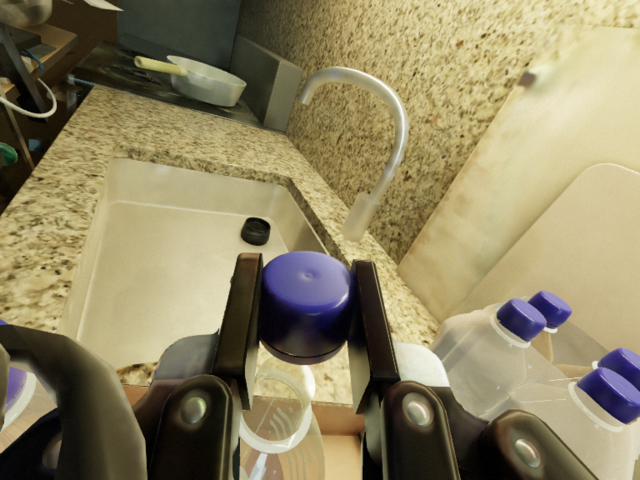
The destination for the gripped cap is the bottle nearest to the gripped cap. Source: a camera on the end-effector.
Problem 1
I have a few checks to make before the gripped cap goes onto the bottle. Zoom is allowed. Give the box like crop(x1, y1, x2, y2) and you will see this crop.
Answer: crop(180, 250, 390, 460)
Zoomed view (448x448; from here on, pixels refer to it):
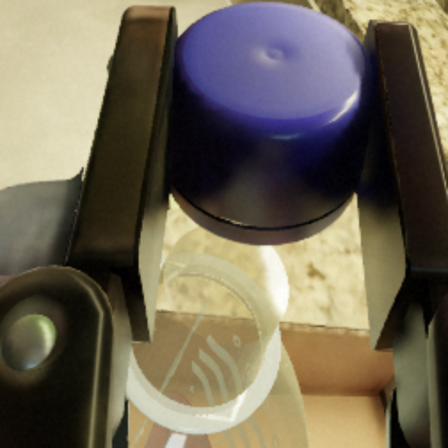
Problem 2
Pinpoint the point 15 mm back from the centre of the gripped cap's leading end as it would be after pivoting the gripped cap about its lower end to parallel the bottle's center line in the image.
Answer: [296, 94]
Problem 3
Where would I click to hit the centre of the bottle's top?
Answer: [228, 277]
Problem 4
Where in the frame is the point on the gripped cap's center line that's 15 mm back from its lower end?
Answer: [270, 91]
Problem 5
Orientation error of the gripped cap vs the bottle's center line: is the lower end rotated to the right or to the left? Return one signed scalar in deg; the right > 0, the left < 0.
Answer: 13.3
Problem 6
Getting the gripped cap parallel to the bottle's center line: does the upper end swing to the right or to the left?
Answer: right
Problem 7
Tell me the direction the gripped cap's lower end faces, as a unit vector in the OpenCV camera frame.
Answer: [-0.11, 0.84, 0.53]
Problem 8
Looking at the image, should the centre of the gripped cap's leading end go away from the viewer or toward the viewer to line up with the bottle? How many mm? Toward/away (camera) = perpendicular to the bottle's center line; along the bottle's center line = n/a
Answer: 1 mm away
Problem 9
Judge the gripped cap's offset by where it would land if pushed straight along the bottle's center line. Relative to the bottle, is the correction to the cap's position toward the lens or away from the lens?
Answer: Away from the lens
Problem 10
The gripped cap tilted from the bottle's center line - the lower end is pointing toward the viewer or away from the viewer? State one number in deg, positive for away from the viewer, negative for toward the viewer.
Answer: 5.4
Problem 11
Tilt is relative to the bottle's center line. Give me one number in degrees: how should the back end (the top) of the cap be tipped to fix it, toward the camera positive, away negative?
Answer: -5.4°
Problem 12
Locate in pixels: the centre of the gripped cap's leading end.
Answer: [262, 164]
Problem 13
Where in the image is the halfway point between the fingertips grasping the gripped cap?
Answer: [271, 51]
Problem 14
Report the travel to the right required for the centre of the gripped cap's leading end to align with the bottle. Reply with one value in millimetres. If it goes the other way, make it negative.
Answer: 3
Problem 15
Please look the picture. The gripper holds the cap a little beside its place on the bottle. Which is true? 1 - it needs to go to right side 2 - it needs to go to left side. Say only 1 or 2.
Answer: 1
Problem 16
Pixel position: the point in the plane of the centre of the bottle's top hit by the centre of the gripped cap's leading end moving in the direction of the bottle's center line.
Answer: [207, 275]
